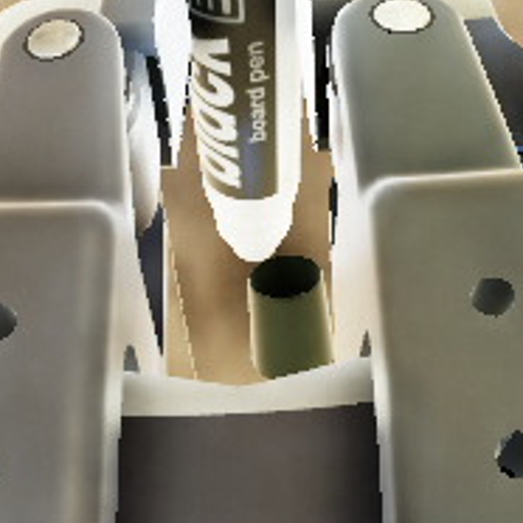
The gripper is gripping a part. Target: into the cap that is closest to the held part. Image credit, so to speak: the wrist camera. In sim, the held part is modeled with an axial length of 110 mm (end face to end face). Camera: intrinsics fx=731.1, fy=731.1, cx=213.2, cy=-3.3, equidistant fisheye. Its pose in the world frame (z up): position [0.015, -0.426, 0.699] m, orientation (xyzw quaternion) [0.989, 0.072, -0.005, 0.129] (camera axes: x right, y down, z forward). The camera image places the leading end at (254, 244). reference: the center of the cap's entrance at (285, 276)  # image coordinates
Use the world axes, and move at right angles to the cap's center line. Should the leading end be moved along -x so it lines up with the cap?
no

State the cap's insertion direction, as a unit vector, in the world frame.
[0.27, -0.96, 0.00]

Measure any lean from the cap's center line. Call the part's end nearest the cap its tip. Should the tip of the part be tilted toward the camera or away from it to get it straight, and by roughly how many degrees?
Toward the camera, 25°

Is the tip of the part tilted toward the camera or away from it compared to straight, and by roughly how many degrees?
Away from the camera, 25°

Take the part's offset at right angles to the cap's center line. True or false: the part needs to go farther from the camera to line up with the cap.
False

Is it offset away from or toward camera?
Away

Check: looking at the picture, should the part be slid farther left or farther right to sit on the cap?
Farther right

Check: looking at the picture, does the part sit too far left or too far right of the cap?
Too far left

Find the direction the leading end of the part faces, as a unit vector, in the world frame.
[0.19, -0.89, -0.42]

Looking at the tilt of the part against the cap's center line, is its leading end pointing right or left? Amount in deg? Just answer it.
left, 3 degrees

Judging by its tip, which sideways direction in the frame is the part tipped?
Left
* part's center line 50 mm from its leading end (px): (245, 74)
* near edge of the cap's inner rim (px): (288, 298)
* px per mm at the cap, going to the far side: 2.9
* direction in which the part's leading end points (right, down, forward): [0.07, 0.77, 0.63]
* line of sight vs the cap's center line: 53 degrees
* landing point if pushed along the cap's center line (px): (258, 270)
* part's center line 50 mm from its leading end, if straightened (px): (223, 11)
